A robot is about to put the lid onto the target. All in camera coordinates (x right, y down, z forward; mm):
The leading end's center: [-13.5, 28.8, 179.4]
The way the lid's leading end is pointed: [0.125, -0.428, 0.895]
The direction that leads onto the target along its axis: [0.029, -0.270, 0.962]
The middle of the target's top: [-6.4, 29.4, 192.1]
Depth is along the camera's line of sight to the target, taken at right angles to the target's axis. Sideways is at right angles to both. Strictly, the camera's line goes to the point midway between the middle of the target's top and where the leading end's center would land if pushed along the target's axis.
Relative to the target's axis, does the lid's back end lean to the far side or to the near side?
Far side
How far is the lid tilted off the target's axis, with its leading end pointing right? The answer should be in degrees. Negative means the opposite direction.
4
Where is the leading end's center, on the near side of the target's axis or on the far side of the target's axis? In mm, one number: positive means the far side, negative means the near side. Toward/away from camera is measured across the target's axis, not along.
-2.7
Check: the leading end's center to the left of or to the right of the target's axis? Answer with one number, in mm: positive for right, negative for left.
-7.3
